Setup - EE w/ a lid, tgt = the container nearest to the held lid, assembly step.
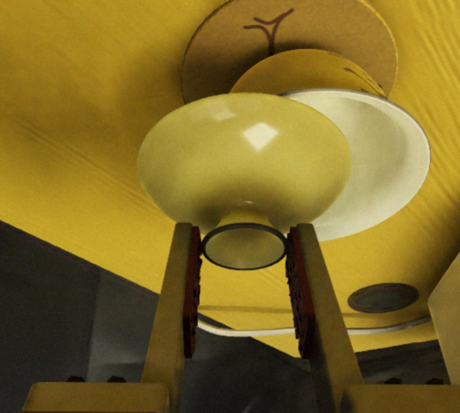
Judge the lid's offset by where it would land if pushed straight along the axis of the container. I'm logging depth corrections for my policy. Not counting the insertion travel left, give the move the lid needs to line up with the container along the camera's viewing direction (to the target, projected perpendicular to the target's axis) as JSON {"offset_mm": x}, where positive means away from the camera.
{"offset_mm": 16.2}

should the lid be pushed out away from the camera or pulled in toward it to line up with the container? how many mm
pushed out away from the camera, 16.2 mm

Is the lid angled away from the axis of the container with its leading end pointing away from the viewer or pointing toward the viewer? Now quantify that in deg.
0°

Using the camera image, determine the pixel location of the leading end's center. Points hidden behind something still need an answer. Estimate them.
(243, 174)

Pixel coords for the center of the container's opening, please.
(306, 181)

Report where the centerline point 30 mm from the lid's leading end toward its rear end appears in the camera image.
(244, 247)

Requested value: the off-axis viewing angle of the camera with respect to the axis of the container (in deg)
51°

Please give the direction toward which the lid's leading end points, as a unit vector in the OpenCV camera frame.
[0.01, -0.81, 0.59]

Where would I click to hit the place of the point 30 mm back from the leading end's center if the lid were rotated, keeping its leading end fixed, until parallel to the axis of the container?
(245, 246)

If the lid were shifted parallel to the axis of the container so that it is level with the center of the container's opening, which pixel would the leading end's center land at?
(243, 158)

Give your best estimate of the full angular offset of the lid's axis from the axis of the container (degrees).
0°
